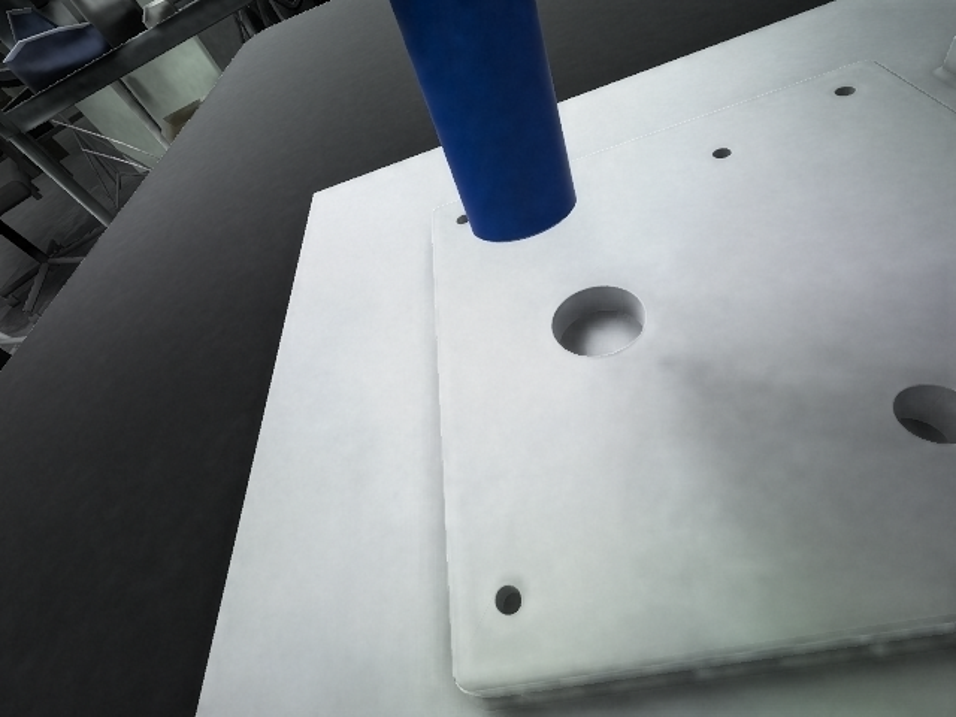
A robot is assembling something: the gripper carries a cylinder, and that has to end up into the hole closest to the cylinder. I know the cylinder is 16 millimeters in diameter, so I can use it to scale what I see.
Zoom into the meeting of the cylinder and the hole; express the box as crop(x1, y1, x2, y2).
crop(210, 0, 720, 510)
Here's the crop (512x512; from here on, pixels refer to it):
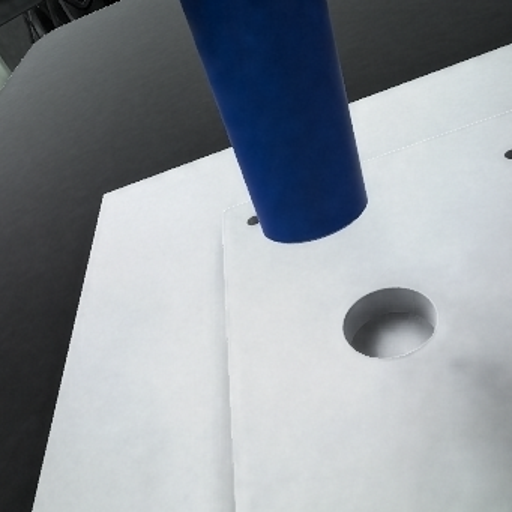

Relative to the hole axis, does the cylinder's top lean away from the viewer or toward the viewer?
Away
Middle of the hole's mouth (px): (388,320)
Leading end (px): (314,216)
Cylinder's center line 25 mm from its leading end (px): (260,24)
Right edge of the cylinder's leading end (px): (368,200)
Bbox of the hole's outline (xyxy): [343, 287, 436, 357]
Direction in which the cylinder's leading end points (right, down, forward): [0.31, 0.73, 0.60]
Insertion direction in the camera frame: [0.31, 0.58, 0.75]
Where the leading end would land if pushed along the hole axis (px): (349,332)
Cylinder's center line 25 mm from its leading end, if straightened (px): (260,35)
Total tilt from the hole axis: 12 degrees
